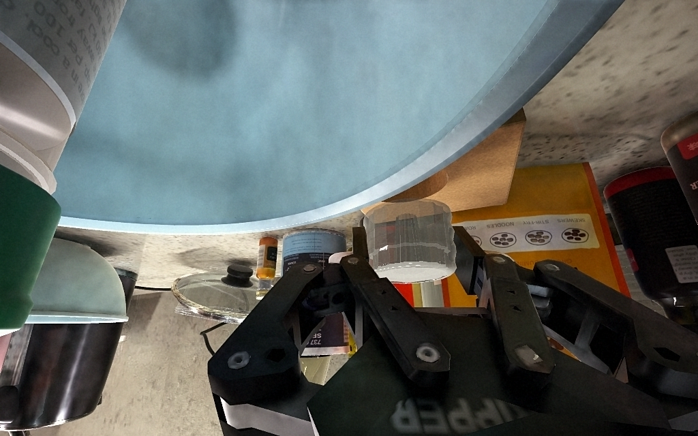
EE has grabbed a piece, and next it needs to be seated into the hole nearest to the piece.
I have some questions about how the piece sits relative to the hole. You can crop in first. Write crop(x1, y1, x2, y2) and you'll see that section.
crop(310, 110, 500, 300)
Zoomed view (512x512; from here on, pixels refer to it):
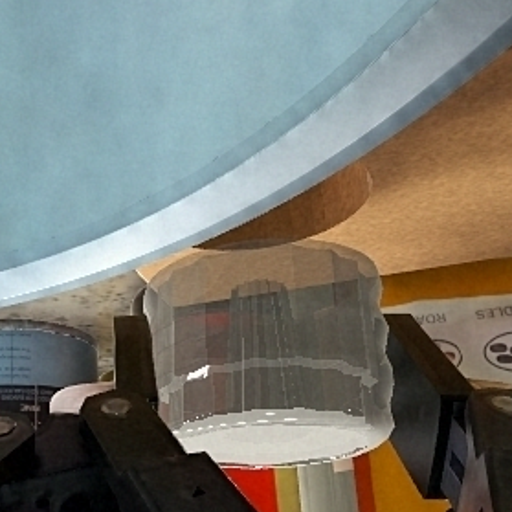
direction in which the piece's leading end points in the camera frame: [0.00, -0.92, 0.40]
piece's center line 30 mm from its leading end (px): [270, 424]
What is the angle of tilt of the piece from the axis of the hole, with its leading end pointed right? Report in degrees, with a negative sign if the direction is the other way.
1
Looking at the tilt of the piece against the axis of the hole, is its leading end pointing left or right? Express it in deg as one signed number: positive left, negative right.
-1
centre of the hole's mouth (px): [250, 203]
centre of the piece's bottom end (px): [258, 288]
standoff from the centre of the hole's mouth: 19.5 mm
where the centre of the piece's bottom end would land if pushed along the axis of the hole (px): [251, 208]
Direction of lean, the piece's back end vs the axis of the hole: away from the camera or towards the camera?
towards
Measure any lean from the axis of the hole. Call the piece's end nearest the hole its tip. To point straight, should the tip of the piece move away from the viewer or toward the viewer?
toward
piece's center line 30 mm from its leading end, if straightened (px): [272, 425]
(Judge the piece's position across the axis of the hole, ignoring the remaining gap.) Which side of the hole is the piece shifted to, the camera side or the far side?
The far side, 2.7 mm.
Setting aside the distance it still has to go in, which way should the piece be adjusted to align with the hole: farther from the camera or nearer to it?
Nearer
